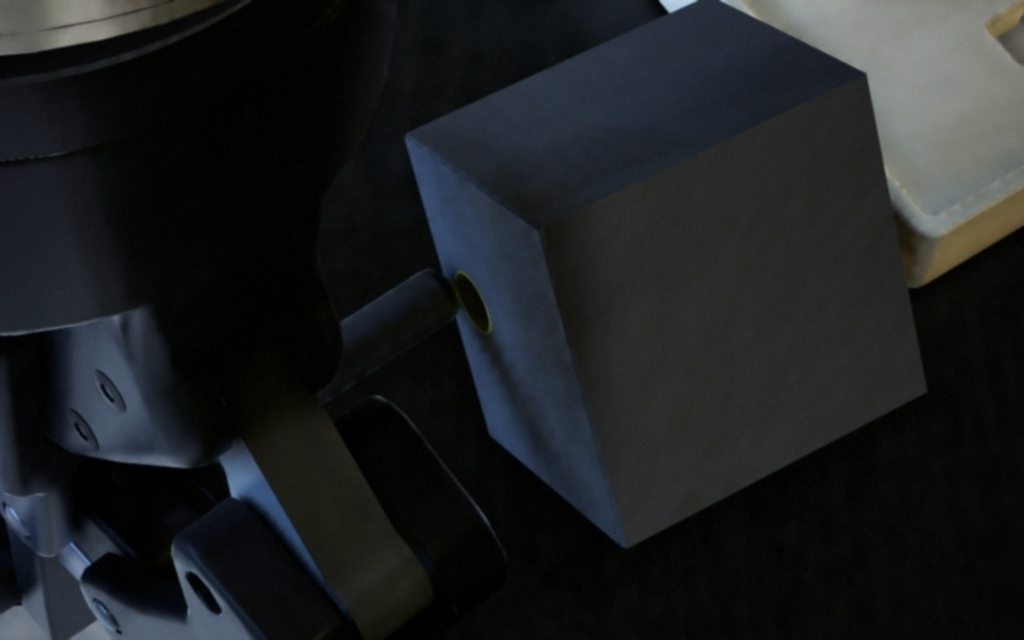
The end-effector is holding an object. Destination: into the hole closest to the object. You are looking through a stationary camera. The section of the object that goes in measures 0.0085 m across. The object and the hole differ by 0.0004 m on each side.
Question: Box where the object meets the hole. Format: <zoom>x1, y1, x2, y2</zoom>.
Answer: <zoom>230, 190, 520, 480</zoom>
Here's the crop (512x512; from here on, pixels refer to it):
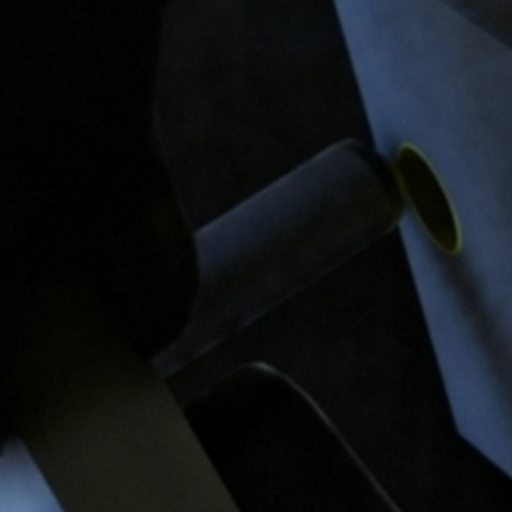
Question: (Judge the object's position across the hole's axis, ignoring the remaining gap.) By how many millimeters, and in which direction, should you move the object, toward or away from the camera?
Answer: 2.5 mm toward the camera
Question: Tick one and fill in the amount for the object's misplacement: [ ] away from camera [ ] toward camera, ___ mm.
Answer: Away from camera, 2.5 mm
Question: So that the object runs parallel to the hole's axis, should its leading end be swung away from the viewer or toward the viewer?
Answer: Toward
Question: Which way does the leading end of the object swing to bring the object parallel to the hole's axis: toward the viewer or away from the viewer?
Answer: Toward
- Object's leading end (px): (391, 169)
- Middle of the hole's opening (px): (428, 198)
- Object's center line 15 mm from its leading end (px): (253, 258)
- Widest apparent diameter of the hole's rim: 114 px
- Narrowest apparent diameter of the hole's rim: 34 px
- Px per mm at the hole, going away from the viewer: 3.6
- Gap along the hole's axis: 1.0 mm
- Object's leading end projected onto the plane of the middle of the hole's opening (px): (402, 164)
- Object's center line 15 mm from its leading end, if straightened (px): (232, 245)
